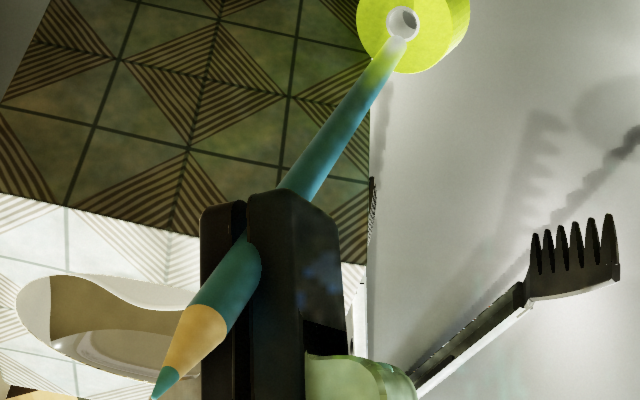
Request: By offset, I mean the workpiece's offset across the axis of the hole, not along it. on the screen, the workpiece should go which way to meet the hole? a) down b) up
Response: b
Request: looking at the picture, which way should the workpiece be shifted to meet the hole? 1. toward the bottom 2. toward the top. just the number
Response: 2
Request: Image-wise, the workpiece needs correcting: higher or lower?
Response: Higher
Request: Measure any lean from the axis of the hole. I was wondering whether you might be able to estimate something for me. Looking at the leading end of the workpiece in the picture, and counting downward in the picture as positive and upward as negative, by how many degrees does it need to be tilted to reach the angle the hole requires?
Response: -3°
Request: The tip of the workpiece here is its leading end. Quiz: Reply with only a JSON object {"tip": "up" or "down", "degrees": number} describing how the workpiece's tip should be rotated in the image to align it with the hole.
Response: {"tip": "up", "degrees": 3}
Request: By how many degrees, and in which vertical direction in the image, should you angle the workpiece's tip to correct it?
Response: 3° up
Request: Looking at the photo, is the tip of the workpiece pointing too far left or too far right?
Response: It's pointing too far left.
